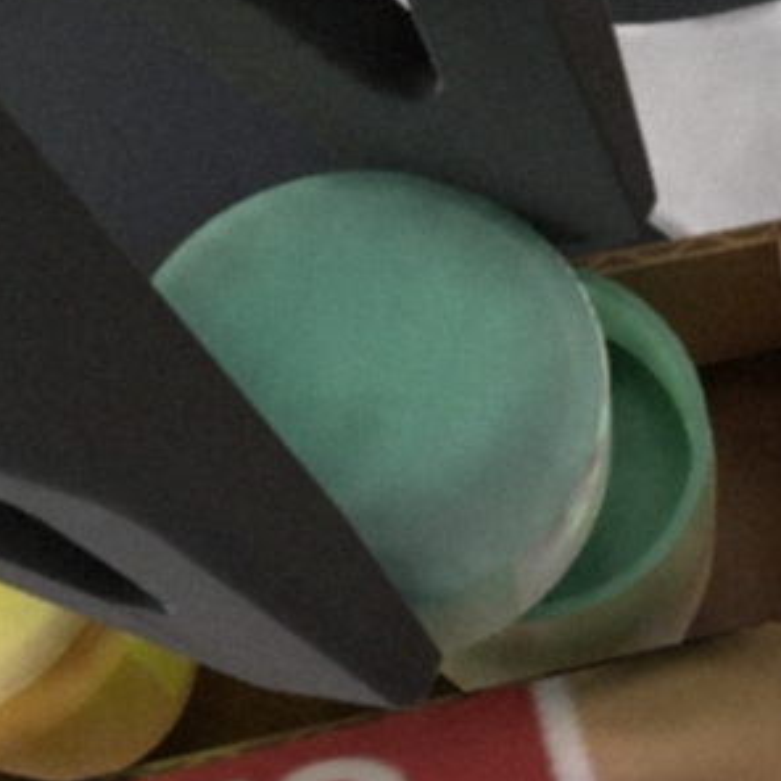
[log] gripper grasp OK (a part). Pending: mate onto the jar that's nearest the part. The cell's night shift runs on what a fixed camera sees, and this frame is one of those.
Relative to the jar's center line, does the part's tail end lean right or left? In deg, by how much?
right, 4°

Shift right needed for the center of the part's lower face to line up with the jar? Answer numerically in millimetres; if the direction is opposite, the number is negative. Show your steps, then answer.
Lower end at x=367, y=442, jar at x=516, y=434
Gap along the axis ≈ 8.5 mm
Pushed straight on, it lands at x=383, y=478
Its miss has a component of 139.8 px left
Scale that way ≈ 14.99 px/mm
Offset = 139.8 / 14.99 = 9.3 mm
Answer: 9.3

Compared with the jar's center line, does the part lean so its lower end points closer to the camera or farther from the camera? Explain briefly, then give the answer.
Lower end at x=367, y=442
10 mm back along its center line: x=351, y=371
If it were straight, that would be at x=347, y=394
The difference has a component of 21.2 px farther from the camera
At about 15.73 px/mm, that's 21.2 / 15.73 = 1.3 mm
Its tail end leans asin(1.3 / 10) = 7° that way, so its lower end points closer to the camera
Answer: closer

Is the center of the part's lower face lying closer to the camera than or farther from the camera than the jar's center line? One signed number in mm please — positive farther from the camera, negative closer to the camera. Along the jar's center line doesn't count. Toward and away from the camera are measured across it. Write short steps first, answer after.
Lower end at x=367, y=442, jar at x=516, y=434
Gap along the axis ≈ 8.5 mm
Pushed straight on, it lands at x=383, y=478
Its miss has a component of 0.4 px closer to the camera
Scale that way ≈ 14.4 px/mm
Offset = 0.4 / 14.4 = 0.0 mm
Answer: 0.0

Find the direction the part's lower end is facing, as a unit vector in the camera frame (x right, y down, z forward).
[0.16, 0.50, 0.85]
